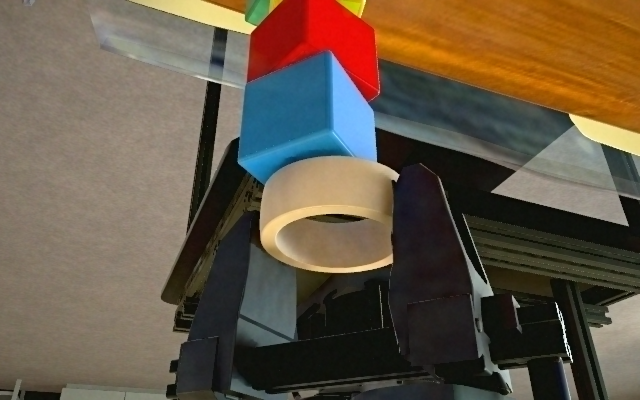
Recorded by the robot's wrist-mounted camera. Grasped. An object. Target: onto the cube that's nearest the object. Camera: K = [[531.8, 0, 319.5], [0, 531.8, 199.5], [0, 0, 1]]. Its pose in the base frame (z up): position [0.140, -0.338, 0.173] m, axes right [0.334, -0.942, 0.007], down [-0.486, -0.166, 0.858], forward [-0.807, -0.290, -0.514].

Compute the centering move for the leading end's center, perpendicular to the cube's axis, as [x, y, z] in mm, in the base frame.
[3.1, 8.7, 0.0]

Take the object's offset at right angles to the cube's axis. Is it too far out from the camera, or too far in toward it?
Too far out from the camera, 5.9 mm.

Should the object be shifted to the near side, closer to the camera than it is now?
Yes

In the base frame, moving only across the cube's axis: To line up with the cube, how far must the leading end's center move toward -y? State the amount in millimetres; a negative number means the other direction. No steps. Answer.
-8.7

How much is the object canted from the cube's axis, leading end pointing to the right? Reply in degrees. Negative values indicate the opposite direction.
1

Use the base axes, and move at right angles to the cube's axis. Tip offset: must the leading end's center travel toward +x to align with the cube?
Yes

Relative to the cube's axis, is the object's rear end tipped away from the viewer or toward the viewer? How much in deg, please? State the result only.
0 deg
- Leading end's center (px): [336, 196]
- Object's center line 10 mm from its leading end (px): [336, 227]
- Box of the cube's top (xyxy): [234, 130, 380, 213]
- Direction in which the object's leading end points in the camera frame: [0.01, -0.86, 0.51]
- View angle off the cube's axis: 57 deg
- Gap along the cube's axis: 2.7 mm
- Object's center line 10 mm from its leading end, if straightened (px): [337, 227]
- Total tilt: 1 deg
